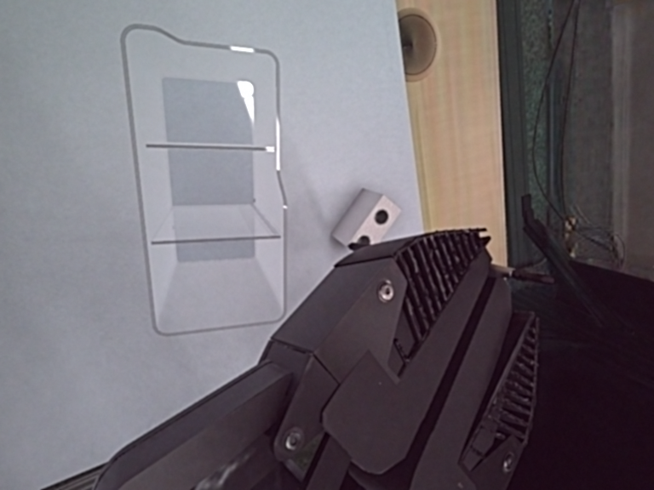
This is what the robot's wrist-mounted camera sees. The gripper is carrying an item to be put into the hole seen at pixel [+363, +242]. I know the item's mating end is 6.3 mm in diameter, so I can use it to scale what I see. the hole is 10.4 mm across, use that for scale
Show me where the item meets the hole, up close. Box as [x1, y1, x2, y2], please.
[300, 190, 400, 290]
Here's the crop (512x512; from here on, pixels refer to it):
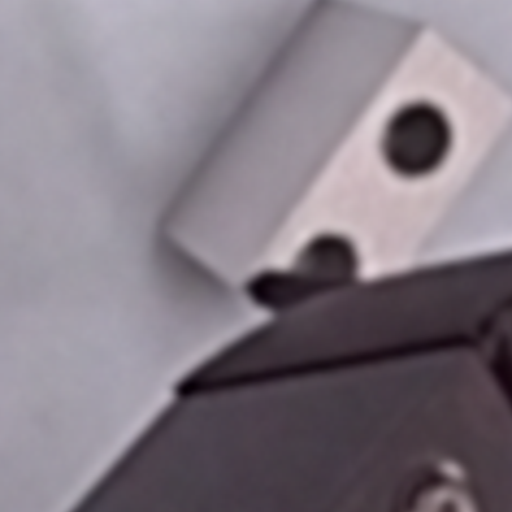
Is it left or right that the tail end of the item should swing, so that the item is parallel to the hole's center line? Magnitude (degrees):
2.6 deg left
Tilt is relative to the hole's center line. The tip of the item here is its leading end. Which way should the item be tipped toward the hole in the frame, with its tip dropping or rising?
rising
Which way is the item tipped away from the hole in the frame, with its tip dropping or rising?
dropping
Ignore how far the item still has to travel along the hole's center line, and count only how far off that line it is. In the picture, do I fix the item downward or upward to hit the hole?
Fix it upward in the picture.
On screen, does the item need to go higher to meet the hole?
Yes
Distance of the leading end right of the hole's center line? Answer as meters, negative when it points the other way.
-0.0100
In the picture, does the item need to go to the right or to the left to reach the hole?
It needs to go to the right.
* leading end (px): (259, 288)
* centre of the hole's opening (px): (324, 268)
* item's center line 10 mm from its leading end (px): (289, 293)
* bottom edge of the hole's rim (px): (323, 304)
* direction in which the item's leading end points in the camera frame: [-0.34, -0.07, 0.94]
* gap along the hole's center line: 0.0007 m
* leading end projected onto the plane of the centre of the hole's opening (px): (257, 286)
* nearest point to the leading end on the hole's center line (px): (326, 270)
